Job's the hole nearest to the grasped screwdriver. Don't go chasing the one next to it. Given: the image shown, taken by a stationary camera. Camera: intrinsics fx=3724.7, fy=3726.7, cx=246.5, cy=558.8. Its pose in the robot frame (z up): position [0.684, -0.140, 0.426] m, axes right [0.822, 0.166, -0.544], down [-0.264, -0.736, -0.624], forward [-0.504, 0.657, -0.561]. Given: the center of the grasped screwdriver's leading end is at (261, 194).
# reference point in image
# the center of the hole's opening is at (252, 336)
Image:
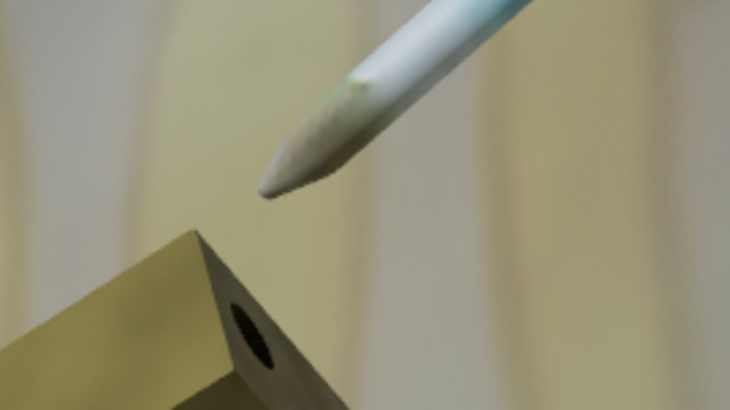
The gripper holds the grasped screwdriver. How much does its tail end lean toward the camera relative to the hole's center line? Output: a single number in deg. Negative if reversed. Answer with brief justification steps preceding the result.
If it were straight, the grasped screwdriver would be seen about 79° from end-on
It's seen about 77° from end-on
Its tail end leans 79 - 77 = 2° toward the camera, so its leading end points away from the camera
Answer: 2

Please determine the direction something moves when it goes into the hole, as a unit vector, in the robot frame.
[-0.94, -0.35, 0.00]

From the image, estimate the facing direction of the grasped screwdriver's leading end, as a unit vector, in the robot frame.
[-0.91, -0.39, -0.16]

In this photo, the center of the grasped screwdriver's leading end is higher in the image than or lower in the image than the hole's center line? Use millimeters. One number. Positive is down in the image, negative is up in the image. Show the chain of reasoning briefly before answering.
Leading end at (261, 194), hole at (252, 336)
Gap along the axis ≈ 7.8 mm
Pushed straight in, it lands at (186, 242)
Its miss has a component of 114.4 px up in the image
Scale that way ≈ 11.64 px/mm
Offset = 114.4 / 11.64 = 9.8 mm
Answer: -9.8

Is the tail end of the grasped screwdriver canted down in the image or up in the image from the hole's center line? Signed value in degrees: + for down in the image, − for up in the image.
-10

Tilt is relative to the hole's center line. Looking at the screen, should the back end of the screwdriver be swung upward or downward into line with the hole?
downward

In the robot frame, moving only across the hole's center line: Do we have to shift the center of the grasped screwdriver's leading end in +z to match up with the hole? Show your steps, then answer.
Move down in the image ≈ 9.8 mm, along [0.18, -0.49, -0.85]
Move away from the camera ≈ 2.4 mm, along [-0.29, 0.80, -0.52]
z: 9.8 × -0.85 + 2.4 × -0.52 = -9.6 mm
Answer: no
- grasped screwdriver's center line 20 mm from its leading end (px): (434, 37)
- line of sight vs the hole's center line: 78°
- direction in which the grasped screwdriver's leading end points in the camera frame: [-0.72, 0.63, 0.30]
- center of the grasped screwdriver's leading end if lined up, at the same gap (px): (327, 289)
